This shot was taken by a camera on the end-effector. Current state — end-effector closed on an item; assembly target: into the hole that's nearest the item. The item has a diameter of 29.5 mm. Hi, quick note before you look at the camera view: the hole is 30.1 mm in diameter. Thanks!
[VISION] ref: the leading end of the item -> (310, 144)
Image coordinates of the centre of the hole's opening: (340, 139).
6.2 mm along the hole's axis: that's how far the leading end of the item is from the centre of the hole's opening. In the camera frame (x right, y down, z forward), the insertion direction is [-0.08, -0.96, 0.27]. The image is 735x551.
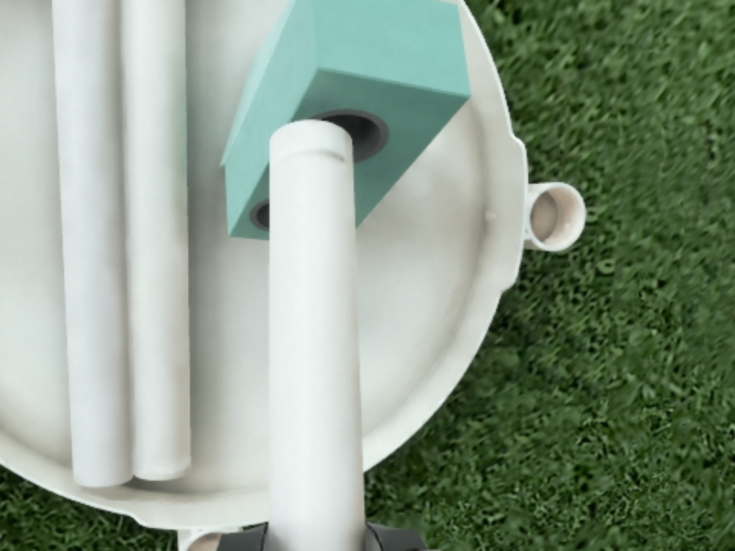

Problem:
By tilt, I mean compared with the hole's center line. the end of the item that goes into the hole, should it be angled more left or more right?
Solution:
left
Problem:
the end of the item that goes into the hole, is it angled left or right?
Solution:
right
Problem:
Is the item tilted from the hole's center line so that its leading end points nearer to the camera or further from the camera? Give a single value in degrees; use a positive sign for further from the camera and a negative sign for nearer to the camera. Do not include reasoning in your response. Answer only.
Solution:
0
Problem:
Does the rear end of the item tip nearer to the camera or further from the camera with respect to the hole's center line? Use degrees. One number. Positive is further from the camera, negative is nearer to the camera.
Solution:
0
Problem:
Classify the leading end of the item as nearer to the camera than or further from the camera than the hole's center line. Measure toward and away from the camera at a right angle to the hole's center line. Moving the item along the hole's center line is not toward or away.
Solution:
Nearer
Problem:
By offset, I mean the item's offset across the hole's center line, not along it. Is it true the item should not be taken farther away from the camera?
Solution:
No
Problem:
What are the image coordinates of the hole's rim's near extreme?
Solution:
(339, 114)
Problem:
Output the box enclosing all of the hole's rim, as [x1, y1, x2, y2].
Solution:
[300, 114, 381, 161]
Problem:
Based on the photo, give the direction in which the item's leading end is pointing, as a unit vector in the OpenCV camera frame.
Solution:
[-0.02, -0.96, 0.27]
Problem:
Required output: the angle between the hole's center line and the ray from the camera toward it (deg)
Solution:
57 deg
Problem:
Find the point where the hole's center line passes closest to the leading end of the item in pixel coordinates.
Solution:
(341, 154)
